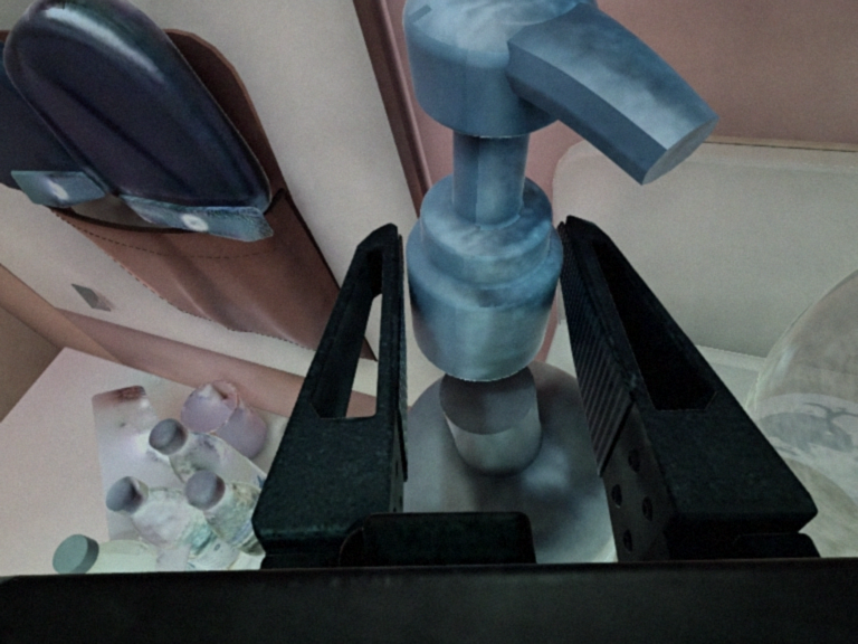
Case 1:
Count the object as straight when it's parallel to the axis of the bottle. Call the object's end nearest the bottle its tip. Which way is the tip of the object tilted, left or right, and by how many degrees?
Left, 9.5 degrees

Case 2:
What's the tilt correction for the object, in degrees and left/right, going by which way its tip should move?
9.5° right

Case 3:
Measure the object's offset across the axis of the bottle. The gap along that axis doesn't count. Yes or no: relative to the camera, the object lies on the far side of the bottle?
Yes

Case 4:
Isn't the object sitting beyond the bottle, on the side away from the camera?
Yes

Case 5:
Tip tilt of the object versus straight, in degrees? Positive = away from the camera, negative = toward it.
+2.6°

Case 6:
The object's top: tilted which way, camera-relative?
Toward the camera.

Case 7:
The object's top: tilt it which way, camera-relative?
Away from the camera.

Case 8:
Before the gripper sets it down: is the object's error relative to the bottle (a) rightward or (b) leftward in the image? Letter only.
a

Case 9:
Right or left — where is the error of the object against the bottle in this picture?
Right

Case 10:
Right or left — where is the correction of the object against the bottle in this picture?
Left
